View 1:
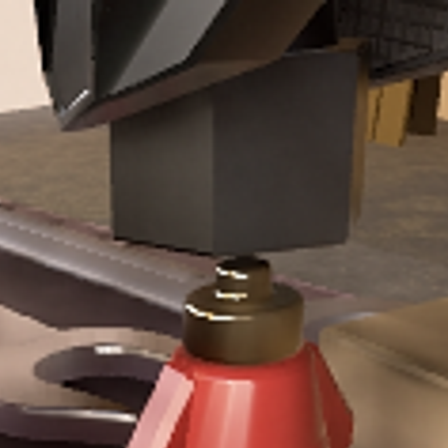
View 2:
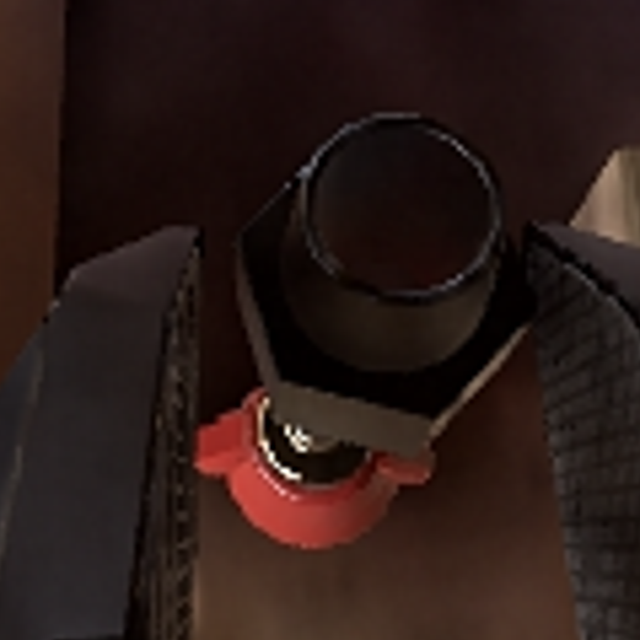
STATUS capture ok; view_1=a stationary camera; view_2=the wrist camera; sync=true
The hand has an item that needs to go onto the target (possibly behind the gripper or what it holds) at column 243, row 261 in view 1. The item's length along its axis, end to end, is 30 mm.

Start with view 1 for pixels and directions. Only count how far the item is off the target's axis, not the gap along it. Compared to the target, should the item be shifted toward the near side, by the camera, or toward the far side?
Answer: Toward the near side, 9.5 mm.
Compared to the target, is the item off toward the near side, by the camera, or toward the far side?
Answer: Toward the far side, 9.5 mm.
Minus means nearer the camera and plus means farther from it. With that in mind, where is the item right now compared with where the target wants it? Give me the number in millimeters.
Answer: +9.5 mm
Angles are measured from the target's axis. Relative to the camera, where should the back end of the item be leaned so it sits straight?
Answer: Toward the camera
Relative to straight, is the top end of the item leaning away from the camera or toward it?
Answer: It leans 2 degrees away from the camera.
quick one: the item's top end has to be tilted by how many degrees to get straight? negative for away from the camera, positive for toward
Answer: +2°
